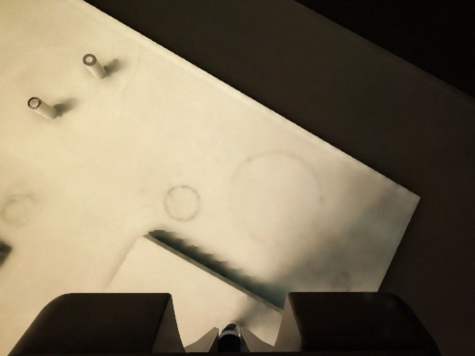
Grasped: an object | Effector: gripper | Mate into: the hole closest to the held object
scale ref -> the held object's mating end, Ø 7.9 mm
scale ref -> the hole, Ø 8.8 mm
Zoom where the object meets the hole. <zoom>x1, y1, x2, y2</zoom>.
<zoom>180, 256, 280, 356</zoom>
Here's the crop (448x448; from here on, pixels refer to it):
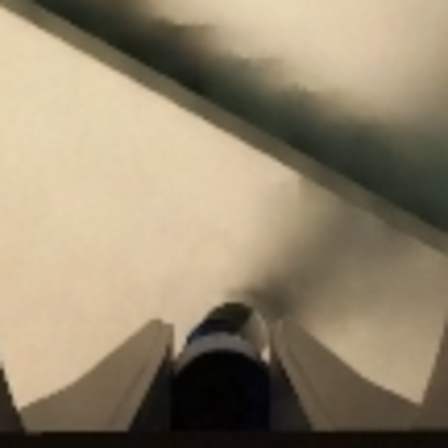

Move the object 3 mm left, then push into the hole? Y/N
No. That move goes the wrong way. Swing the object's back end 10° to the far side, pivoting on its leading end. Shift the object 3 mm right. Then push it straight in.
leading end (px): (214, 352)
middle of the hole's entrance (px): (232, 339)
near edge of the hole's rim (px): (226, 304)
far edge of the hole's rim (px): (238, 375)
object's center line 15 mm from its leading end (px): (217, 382)
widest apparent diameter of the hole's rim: 73 px
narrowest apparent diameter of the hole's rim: 68 px
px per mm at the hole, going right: 7.8
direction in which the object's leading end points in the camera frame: [-0.06, 0.28, 0.96]
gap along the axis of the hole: 3 mm
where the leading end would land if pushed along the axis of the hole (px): (212, 341)
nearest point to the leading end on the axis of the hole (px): (234, 350)
